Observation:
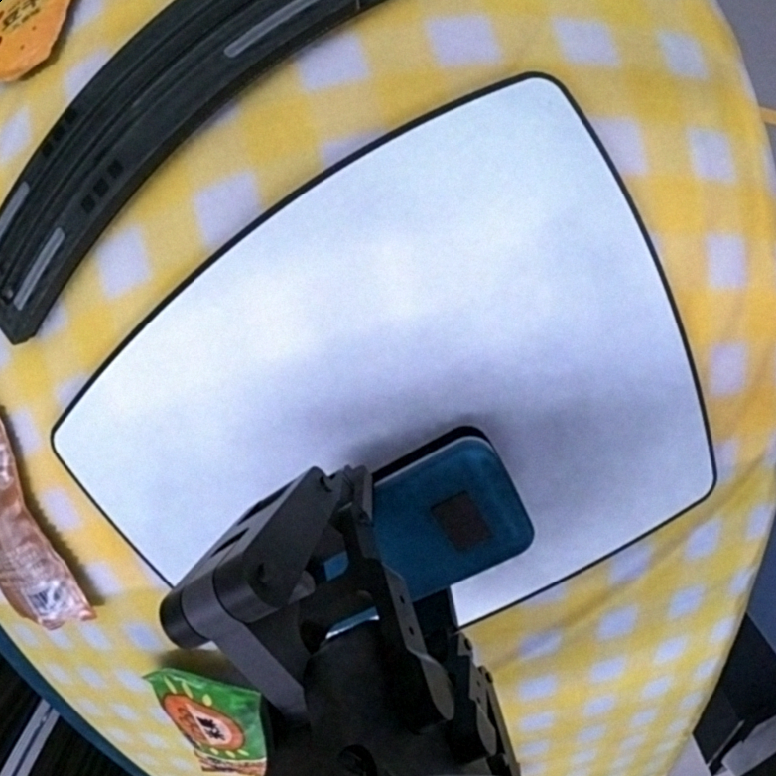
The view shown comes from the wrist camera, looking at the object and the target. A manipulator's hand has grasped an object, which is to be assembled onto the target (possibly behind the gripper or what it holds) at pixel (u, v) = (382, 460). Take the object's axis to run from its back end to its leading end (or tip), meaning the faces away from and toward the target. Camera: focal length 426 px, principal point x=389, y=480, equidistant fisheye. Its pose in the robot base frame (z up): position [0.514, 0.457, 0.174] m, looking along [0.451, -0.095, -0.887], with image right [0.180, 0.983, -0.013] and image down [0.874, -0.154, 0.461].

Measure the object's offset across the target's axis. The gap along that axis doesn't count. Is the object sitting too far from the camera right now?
Yes
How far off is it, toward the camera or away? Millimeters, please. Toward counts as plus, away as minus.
-26.5 mm
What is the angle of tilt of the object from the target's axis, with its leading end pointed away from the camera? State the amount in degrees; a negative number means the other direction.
-1.9
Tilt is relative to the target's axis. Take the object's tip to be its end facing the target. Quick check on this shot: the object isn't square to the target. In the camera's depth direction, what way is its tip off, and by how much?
Toward the camera, 1.9°
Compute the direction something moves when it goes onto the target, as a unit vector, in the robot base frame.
[0.00, 0.00, -1.00]
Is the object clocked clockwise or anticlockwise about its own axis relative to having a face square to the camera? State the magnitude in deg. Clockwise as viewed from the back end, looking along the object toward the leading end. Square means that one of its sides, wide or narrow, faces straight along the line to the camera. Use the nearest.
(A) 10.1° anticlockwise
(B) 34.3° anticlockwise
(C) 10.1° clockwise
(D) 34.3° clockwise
B
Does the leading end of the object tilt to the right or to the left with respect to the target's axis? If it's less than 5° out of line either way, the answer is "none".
none
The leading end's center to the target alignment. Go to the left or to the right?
Left
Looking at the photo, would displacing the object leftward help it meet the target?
Yes
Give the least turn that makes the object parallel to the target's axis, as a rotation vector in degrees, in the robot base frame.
[-1, -2, 0]
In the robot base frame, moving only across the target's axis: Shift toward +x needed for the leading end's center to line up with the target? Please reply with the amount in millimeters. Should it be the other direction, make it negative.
-26.9
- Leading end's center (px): x=390, y=526
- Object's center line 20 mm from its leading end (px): x=388, y=554
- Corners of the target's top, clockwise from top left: x=42, y=439, x=550, y=62, x=720, y=490, x=290, y=693
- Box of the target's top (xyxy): [42, 62, 720, 693]
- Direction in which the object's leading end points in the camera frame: [0.03, -0.49, 0.87]
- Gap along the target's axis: 11.1 mm
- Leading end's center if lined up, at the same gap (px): x=381, y=472
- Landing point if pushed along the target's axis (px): x=390, y=513
